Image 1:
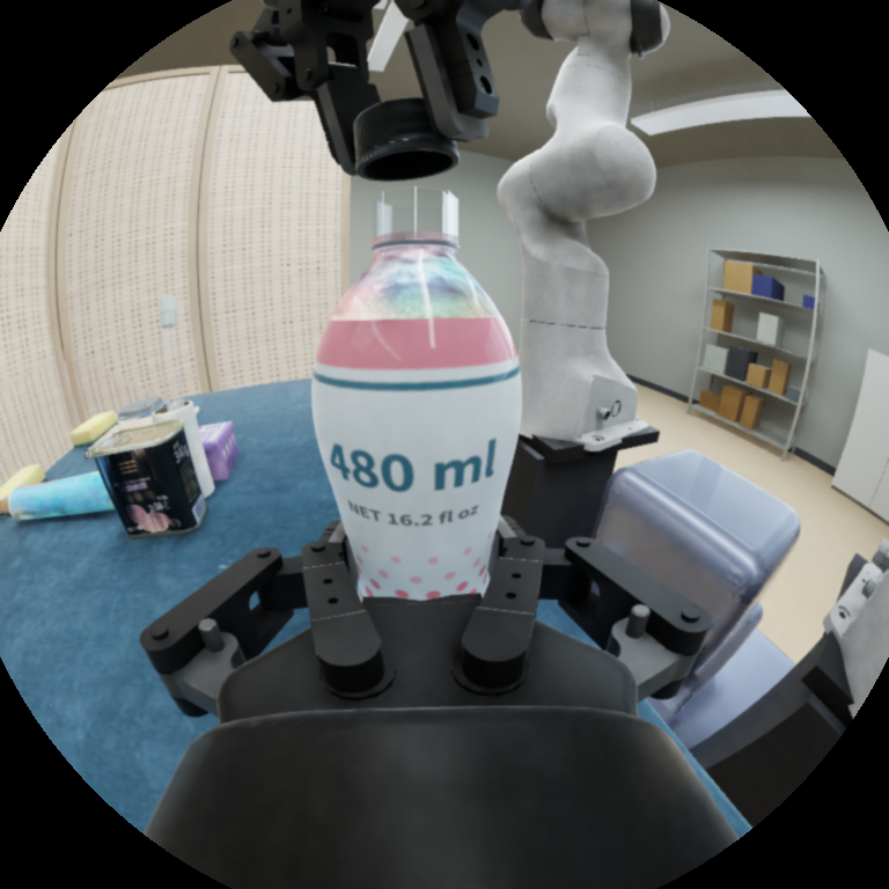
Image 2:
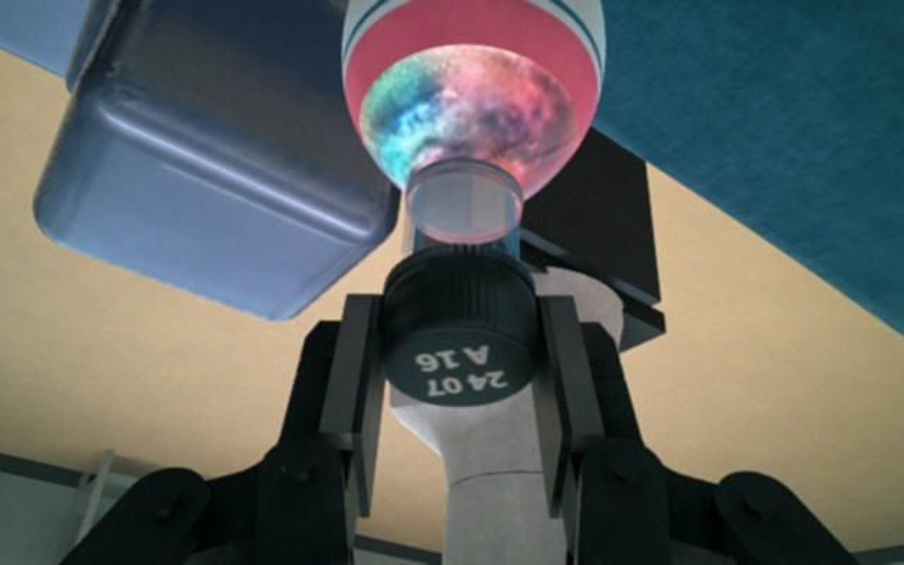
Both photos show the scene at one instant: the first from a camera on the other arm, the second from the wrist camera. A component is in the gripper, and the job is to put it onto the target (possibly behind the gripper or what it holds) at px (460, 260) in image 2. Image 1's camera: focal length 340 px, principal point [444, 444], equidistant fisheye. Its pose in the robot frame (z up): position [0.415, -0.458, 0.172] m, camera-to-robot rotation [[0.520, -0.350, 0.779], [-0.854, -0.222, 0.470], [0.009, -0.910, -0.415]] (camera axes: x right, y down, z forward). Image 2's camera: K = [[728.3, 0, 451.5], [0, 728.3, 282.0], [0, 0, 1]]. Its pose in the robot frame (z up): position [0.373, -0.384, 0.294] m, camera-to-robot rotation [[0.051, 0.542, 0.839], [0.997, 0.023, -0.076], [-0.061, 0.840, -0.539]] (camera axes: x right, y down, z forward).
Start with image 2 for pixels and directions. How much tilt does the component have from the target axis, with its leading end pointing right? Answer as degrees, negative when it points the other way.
-3

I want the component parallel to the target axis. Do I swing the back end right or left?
Left

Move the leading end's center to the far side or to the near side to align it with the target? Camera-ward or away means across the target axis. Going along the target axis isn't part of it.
Far side

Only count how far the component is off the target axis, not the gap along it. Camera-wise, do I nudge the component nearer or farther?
farther

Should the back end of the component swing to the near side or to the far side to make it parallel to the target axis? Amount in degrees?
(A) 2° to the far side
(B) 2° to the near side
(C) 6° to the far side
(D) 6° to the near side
C

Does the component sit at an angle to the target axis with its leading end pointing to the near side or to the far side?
Far side
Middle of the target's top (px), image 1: [415, 198]
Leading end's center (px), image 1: [408, 166]
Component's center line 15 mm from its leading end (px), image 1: [403, 126]
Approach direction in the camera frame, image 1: [-0.01, 0.91, 0.41]
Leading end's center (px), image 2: [459, 293]
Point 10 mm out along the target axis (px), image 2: [457, 299]
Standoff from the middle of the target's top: 10.5 mm
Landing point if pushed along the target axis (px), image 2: [462, 251]
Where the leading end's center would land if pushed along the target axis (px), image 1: [407, 196]

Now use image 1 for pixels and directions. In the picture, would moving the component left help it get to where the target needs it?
No

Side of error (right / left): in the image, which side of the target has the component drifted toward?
Left

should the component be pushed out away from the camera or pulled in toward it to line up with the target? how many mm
pushed out away from the camera, 2.4 mm

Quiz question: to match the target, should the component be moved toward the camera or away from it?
Away from it
